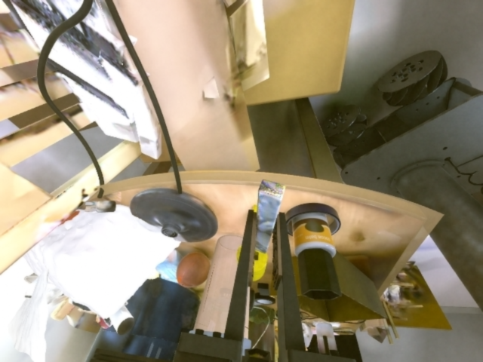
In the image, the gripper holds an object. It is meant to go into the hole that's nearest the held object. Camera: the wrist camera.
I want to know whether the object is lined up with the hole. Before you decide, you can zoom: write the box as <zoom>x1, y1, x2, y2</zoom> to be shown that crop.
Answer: <zoom>200, 200, 300, 300</zoom>
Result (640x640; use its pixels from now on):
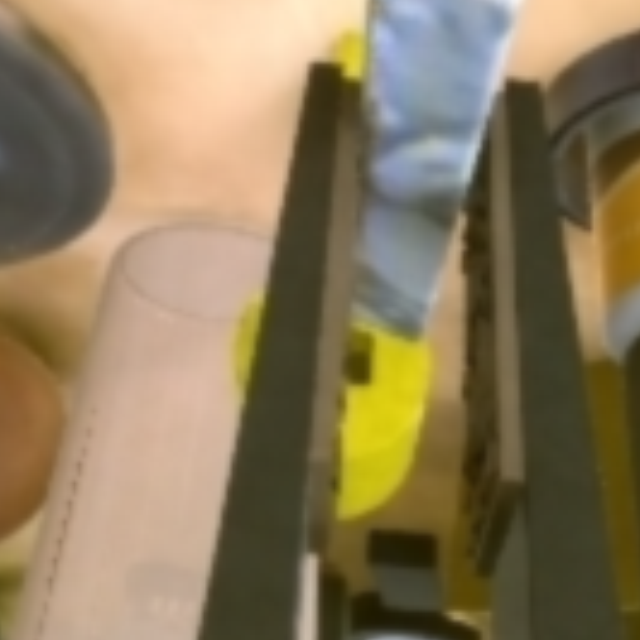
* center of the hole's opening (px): (332, 354)
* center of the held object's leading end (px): (389, 307)
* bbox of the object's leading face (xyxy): [342, 268, 435, 347]
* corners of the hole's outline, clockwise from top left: (294, 322), (374, 331), (371, 386), (289, 377)
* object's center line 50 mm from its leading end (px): (408, 202)
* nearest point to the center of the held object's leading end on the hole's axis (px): (338, 280)
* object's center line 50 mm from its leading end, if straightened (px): (414, 142)
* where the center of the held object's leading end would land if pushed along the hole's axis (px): (378, 378)

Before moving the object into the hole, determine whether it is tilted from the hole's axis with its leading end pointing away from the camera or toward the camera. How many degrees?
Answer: away, 10°

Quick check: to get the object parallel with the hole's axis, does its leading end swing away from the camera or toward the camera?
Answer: toward

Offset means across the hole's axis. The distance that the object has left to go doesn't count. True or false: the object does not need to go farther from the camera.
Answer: False

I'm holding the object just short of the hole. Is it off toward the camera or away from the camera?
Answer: It's off toward the camera.

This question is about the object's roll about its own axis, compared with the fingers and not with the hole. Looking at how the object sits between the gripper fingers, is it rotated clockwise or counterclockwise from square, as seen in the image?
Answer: Clockwise

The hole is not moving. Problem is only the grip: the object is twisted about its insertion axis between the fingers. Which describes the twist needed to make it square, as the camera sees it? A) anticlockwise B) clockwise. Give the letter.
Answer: A

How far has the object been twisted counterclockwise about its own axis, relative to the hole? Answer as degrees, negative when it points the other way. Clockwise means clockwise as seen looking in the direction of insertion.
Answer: -15

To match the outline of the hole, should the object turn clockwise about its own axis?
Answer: no
